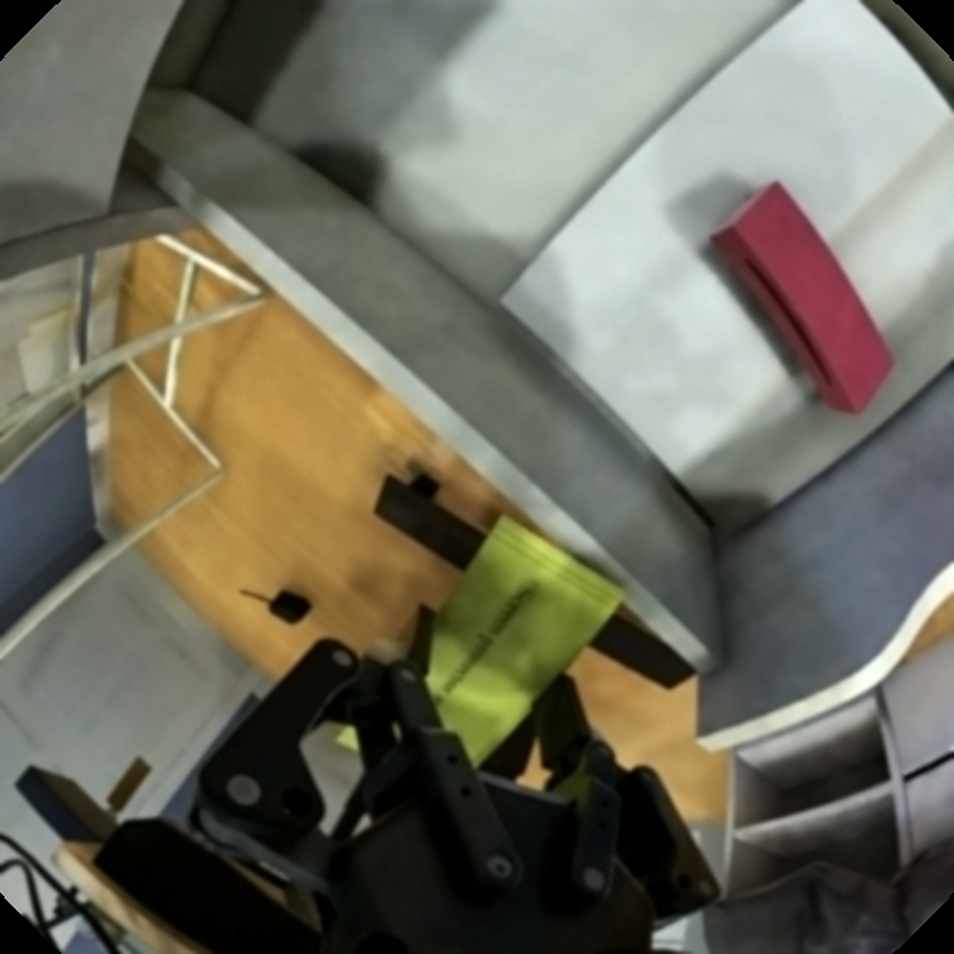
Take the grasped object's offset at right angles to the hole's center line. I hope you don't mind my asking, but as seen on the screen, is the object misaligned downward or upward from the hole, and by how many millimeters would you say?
Upward, 0.9 mm

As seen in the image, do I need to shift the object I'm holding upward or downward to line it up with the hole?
downward

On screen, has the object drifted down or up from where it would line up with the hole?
Up

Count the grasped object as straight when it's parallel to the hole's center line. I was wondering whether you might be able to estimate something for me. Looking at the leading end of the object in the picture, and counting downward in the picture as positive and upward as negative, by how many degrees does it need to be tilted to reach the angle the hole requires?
+12°

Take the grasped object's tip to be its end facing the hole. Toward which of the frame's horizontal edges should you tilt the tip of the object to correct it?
Toward the bottom edge

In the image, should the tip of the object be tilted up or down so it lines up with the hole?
down
